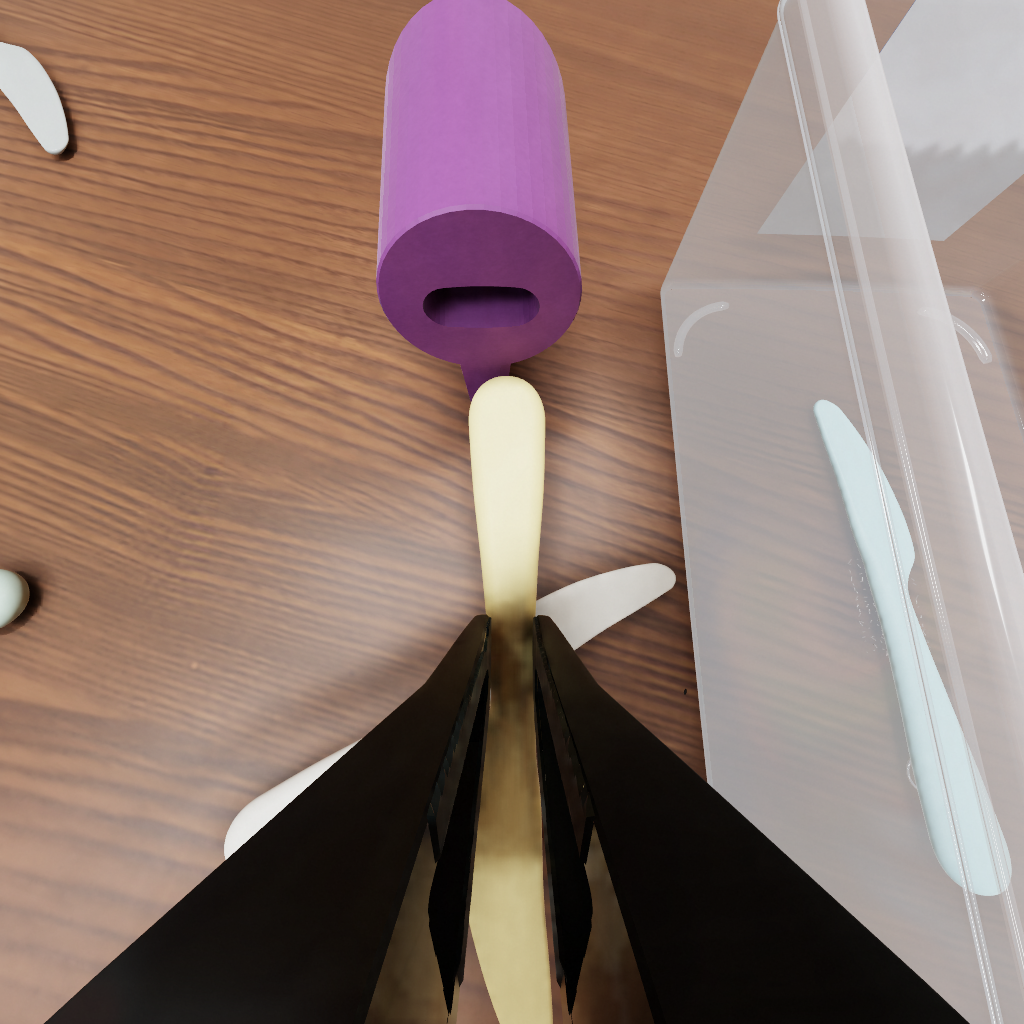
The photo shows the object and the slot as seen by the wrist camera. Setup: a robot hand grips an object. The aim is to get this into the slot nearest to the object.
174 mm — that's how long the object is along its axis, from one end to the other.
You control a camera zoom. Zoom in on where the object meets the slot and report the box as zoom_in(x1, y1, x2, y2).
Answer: zoom_in(230, 240, 680, 690)
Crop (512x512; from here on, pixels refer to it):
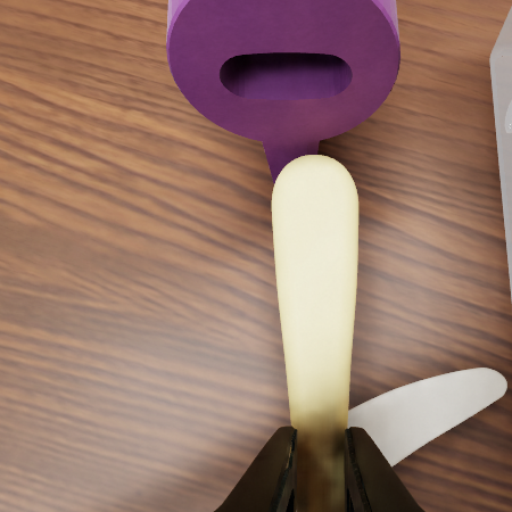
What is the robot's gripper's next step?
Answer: Swing the object's tail end 5° to the near side, pivoting on its leading end. Move the object 5.7 mm left and 24.9 mm to the near side. Then push it straight in.
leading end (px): (313, 156)
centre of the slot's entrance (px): (286, 77)
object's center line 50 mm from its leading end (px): (319, 348)
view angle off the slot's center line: 49°
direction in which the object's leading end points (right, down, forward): [-0.03, -0.99, 0.12]
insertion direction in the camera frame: [-0.04, -0.98, 0.21]
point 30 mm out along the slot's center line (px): (289, 215)
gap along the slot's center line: 2.2 mm
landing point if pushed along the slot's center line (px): (313, 148)
